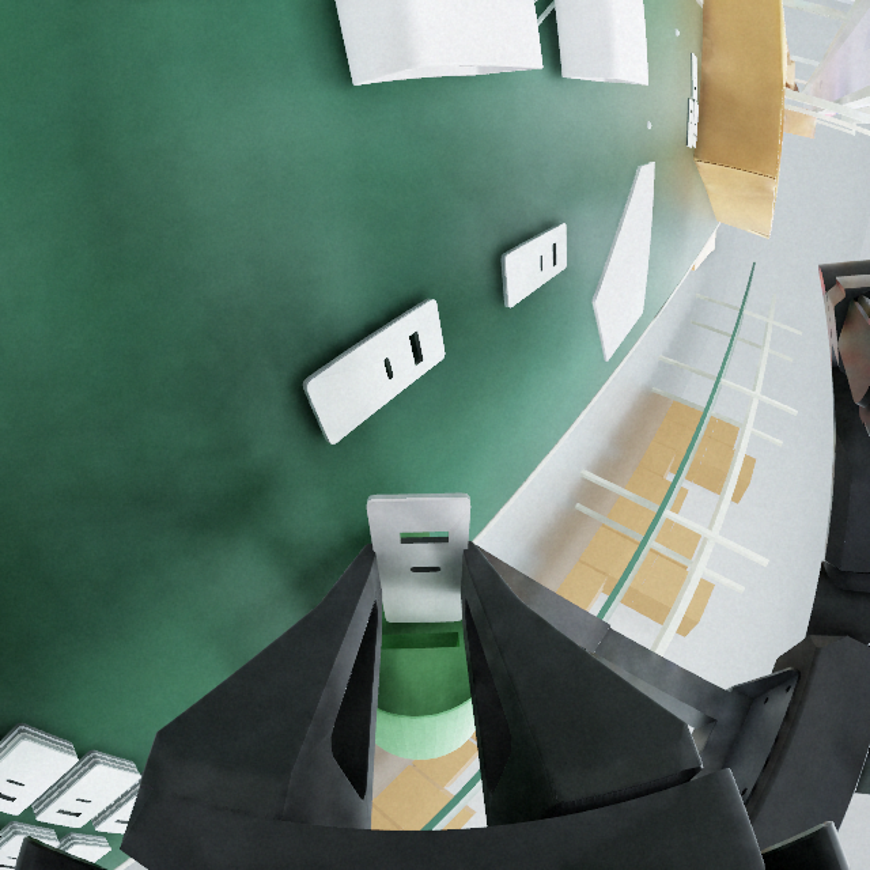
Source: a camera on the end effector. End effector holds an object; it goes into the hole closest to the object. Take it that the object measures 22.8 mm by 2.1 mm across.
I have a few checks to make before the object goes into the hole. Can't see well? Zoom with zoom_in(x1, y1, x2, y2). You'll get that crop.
zoom_in(300, 470, 550, 720)
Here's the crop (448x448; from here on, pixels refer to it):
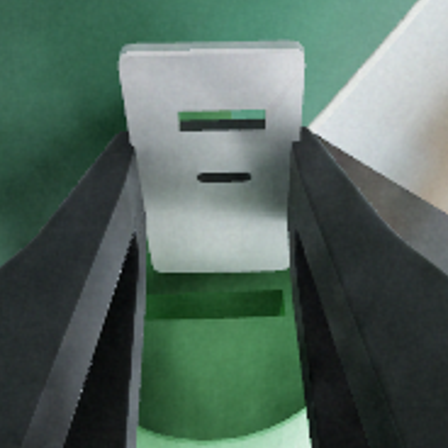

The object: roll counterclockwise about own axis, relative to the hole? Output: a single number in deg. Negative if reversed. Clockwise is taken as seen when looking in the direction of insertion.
-1

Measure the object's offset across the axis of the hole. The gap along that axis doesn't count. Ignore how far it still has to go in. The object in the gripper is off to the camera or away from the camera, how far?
Away from the camera, 6.0 mm.

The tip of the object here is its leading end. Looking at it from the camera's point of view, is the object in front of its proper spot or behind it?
behind

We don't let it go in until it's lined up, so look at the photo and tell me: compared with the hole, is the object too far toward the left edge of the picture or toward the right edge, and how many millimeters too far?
Toward the right edge, 2.8 mm

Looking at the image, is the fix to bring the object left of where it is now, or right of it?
The fix is to bring it left.

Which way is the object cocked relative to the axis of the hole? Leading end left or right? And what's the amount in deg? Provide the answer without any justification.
Right, 1°
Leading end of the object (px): [221, 267]
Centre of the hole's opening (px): [206, 305]
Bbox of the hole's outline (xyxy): [127, 289, 285, 320]
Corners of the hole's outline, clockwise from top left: [129, 293], [283, 289], [285, 315], [127, 320]
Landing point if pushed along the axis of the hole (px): [222, 275]
